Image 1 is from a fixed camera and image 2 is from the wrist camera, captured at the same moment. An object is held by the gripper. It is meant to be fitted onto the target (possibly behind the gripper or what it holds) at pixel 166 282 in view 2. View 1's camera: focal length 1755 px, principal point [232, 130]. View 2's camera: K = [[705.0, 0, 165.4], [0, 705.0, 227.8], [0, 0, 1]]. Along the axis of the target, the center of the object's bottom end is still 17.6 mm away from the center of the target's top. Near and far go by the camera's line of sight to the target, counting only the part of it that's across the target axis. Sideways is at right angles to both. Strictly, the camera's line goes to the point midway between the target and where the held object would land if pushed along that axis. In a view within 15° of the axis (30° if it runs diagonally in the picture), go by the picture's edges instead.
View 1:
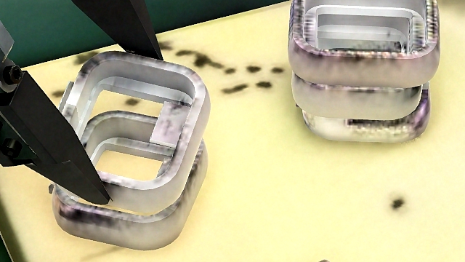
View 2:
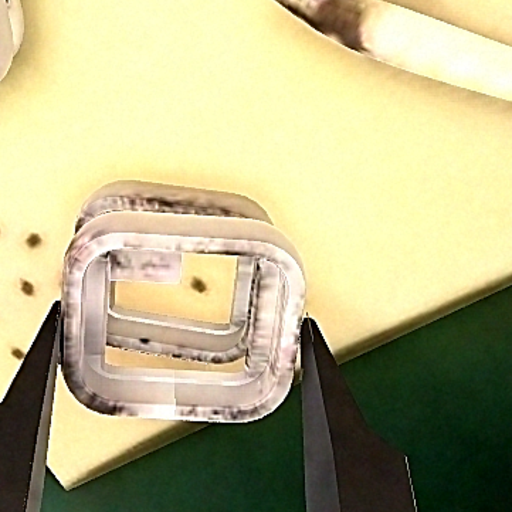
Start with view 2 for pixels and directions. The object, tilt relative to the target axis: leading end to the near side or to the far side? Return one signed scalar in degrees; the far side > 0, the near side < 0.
6.7
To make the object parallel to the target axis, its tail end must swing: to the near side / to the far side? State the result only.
far side
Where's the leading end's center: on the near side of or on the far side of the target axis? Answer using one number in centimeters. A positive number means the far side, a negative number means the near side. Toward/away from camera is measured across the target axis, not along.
-0.47
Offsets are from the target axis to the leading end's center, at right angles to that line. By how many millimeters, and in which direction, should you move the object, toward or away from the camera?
4.7 mm away from the camera
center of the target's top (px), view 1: [130, 164]
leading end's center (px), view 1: [130, 139]
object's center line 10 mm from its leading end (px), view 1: [128, 121]
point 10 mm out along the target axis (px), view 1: [129, 142]
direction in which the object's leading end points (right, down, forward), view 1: [0.01, 0.56, 0.83]
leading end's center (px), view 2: [179, 307]
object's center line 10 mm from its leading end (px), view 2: [181, 328]
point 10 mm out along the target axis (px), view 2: [158, 300]
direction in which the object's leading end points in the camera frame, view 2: [-0.02, -0.31, 0.95]
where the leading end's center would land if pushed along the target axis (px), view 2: [193, 275]
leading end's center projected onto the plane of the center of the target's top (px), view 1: [132, 179]
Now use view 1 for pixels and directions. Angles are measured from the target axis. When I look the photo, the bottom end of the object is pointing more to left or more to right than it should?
right
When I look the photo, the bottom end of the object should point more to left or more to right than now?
left
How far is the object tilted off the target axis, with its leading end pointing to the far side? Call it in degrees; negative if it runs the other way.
12.8
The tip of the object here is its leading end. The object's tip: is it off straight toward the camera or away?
Away, by 12.8°.
